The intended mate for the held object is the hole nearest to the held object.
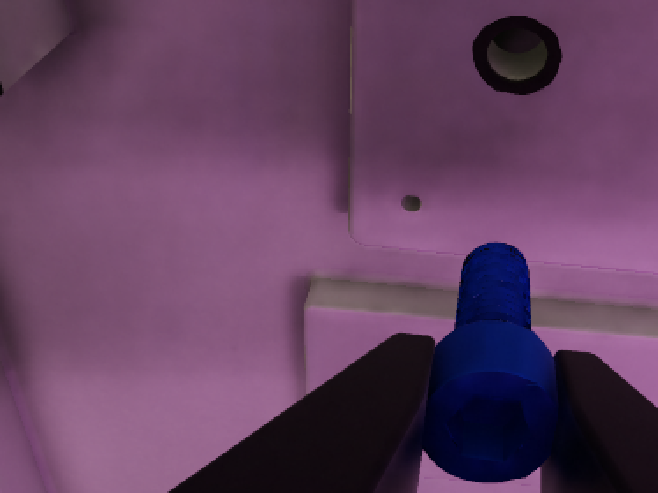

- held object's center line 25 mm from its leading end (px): (495, 407)
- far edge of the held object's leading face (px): (495, 300)
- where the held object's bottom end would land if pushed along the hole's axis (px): (499, 139)
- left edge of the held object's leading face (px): (461, 271)
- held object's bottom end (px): (495, 271)
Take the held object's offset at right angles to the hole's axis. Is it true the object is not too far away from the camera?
No
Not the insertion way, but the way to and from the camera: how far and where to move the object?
14.4 mm closer to the camera
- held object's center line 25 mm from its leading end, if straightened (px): (489, 448)
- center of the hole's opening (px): (517, 56)
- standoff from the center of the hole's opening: 30.1 mm
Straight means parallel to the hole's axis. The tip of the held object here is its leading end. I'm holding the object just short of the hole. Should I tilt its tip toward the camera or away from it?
Toward the camera.
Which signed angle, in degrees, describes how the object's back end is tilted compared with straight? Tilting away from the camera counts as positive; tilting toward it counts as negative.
-12°
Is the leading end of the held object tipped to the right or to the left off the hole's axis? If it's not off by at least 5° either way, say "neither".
neither
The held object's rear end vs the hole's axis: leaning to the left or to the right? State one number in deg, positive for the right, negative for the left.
+1
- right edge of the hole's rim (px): (547, 56)
